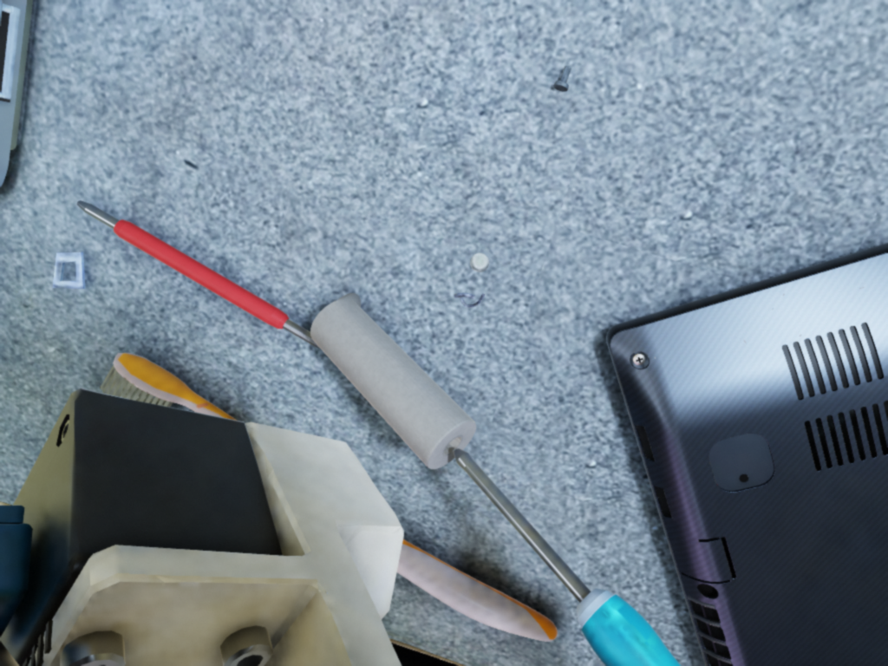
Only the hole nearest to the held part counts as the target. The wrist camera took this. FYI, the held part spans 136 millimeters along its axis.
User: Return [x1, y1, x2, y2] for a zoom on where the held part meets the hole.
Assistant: [430, 420, 540, 530]
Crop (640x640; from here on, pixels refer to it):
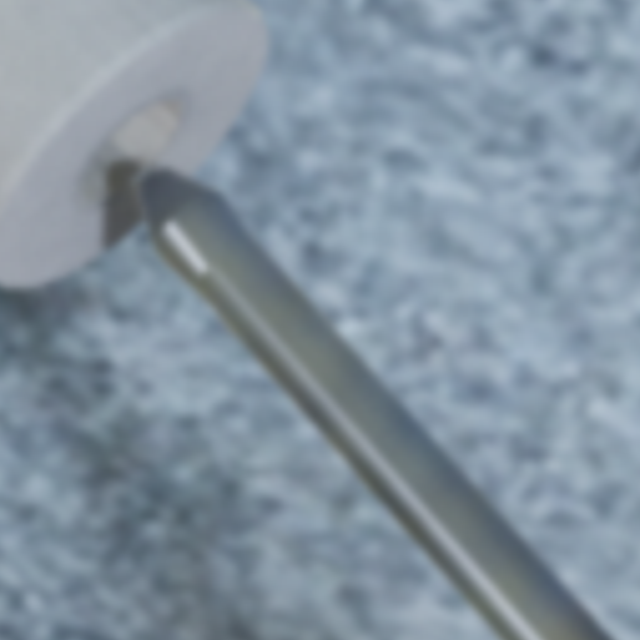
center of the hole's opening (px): (131,151)
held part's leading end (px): (152,182)
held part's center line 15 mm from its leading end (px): (350,400)
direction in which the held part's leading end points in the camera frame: [-0.61, -0.57, 0.55]
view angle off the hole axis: 70°
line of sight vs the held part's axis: 66°
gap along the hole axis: 2.1 mm
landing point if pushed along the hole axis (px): (123,152)
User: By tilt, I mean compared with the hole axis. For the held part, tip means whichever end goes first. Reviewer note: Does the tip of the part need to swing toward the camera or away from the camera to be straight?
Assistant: The tip needs to swing 5° toward the camera.
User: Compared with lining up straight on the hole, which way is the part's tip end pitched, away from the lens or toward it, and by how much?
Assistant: Away from the lens, 5°
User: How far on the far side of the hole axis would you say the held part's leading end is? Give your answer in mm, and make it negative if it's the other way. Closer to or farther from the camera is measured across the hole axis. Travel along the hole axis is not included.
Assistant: -0.6
